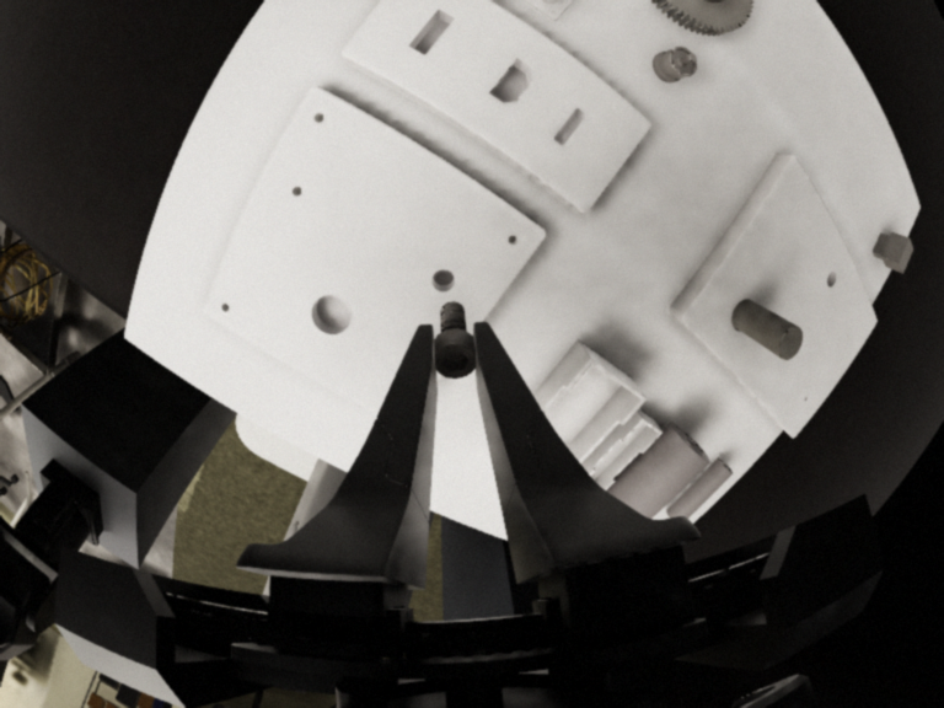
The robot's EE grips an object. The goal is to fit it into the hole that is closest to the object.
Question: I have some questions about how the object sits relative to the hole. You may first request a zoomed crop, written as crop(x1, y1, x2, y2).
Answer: crop(380, 230, 530, 380)
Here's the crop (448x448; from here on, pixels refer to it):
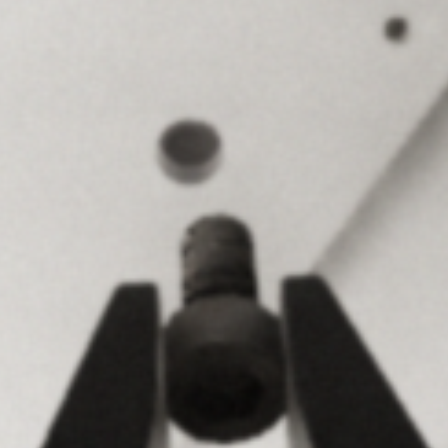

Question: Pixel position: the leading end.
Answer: (216, 242)

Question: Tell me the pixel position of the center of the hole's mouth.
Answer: (190, 152)

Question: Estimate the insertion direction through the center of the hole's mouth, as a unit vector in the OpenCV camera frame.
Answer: [-0.07, -0.42, 0.91]

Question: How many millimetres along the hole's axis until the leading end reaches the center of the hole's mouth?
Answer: Unclear from nearly end-on: roughly 13 to 31 mm. A look from the side would settle it.

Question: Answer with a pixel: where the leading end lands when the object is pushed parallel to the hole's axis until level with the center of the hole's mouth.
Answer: (212, 178)

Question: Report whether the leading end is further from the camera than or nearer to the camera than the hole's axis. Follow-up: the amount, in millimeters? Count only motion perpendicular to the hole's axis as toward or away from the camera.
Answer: further, 3.8 mm

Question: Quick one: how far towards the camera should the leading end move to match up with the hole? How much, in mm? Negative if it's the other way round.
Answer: 3.8

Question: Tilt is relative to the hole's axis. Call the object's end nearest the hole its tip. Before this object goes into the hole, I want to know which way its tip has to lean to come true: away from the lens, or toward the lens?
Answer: Away from the lens

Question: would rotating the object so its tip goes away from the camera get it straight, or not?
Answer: yes
